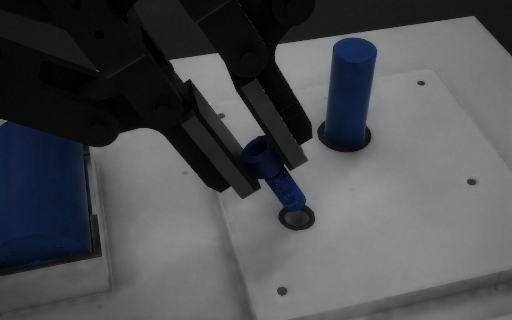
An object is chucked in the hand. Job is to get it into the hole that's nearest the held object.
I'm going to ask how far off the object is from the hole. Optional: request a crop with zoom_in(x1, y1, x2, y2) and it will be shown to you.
zoom_in(260, 140, 360, 240)
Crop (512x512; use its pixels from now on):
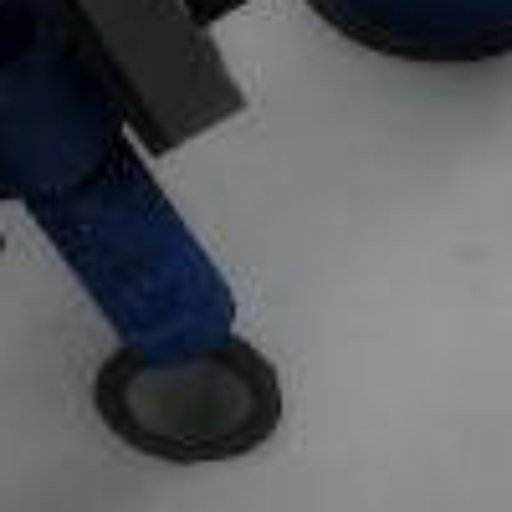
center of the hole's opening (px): [189, 393]
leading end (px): [185, 327]
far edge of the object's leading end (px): [188, 283]
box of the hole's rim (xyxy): [125, 346, 252, 441]
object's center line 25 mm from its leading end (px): [10, 84]
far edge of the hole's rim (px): [192, 346]
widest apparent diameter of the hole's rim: 127 px
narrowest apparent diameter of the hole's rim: 95 px
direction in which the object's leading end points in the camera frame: [0.48, 0.66, 0.58]
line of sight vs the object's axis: 50°
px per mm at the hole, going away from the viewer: 10.8
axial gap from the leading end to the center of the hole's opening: 0.64 cm
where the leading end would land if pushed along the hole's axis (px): [181, 389]
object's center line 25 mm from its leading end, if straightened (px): [204, 59]
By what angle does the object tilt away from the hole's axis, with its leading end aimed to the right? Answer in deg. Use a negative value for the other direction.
29
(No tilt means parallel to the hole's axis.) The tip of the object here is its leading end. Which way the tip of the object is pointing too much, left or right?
It points too much to the right.
